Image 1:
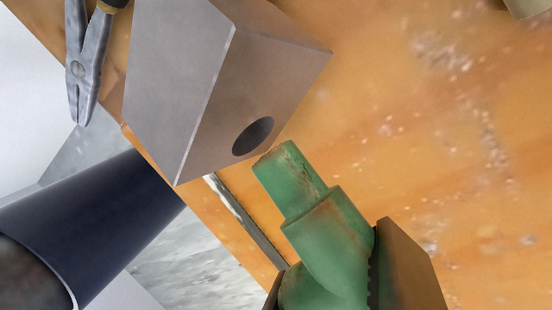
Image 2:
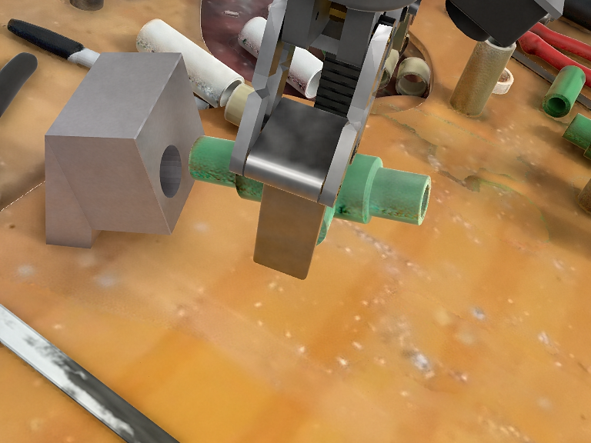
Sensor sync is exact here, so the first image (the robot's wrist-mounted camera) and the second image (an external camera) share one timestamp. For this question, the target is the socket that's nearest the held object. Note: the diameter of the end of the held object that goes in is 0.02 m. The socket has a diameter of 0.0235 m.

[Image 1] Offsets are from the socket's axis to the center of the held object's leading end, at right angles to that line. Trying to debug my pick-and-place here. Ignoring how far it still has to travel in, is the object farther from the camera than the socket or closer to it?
Closer
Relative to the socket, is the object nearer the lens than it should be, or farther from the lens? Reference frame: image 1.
Nearer
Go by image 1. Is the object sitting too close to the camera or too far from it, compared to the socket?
Too close
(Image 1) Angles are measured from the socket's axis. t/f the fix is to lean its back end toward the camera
true
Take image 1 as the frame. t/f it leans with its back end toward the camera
false
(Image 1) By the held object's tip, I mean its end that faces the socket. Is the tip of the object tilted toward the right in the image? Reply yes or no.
yes
